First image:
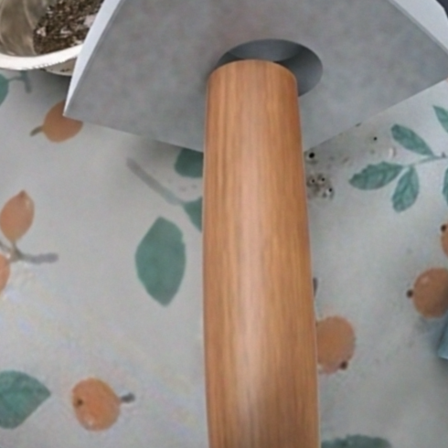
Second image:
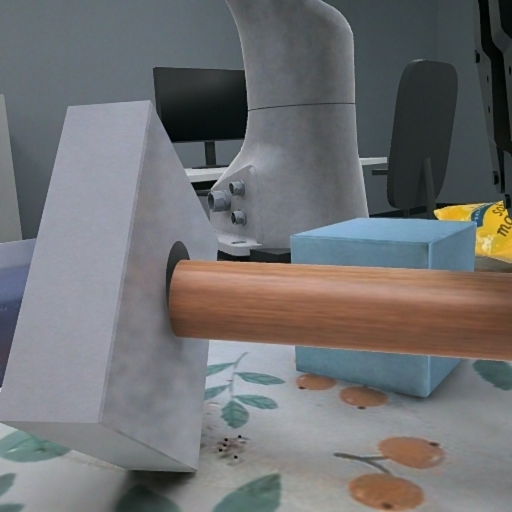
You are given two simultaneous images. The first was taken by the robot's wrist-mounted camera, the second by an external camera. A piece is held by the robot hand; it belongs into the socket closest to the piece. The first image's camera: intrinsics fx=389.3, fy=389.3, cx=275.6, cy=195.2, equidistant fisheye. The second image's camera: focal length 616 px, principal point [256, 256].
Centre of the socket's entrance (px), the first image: [268, 74]
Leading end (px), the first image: [251, 84]
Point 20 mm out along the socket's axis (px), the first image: [272, 136]
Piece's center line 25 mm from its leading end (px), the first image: [253, 166]
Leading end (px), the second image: [179, 298]
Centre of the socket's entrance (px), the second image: [180, 285]
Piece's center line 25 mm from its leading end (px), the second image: [254, 302]
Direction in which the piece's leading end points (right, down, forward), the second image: [-0.98, -0.05, 0.17]
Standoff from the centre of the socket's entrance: 1.1 mm
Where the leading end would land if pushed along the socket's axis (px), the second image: [176, 298]
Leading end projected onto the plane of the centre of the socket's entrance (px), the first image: [251, 81]

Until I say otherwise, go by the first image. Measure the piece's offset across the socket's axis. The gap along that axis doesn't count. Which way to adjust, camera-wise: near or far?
Near.

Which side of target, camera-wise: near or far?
Far.

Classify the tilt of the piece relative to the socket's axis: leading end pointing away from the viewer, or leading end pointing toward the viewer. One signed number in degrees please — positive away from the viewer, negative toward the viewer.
-4

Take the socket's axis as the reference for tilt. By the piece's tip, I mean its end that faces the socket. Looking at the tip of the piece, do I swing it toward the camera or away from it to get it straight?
Away

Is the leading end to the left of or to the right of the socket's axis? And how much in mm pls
4.9 mm left

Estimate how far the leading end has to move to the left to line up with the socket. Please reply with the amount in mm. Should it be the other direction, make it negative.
-4.9
